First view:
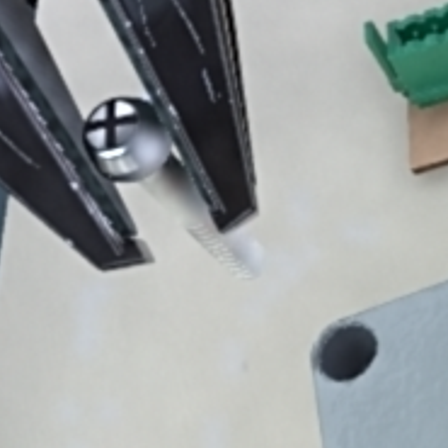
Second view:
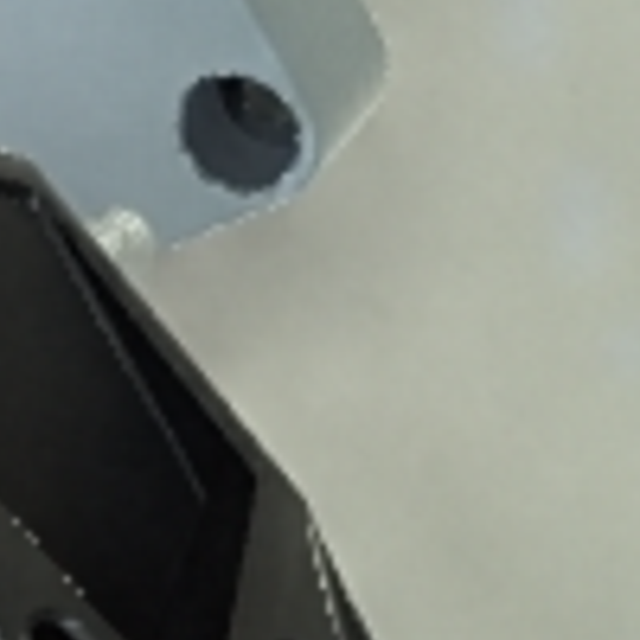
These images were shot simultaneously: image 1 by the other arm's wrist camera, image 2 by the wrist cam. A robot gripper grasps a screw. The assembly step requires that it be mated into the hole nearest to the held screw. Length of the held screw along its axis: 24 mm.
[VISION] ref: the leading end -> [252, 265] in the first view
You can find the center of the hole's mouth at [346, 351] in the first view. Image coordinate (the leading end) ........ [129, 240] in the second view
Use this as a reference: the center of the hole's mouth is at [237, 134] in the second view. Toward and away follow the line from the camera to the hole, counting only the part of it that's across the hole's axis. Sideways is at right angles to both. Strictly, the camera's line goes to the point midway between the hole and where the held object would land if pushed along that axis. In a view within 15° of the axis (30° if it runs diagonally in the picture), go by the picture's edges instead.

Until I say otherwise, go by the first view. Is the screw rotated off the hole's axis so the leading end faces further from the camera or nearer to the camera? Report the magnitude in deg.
9 deg further

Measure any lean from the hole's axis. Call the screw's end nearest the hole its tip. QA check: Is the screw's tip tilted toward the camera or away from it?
The tip is tilted 9° away from the camera.

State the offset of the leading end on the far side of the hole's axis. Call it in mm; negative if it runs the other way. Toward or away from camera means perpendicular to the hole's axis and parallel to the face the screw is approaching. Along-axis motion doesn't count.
-0.5
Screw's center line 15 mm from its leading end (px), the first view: [173, 185]
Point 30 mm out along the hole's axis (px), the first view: [191, 209]
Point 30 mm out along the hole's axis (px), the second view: [76, 314]
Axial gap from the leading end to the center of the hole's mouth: 20.6 mm
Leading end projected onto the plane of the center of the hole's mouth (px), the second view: [230, 129]
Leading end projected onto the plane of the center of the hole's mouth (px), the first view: [349, 353]
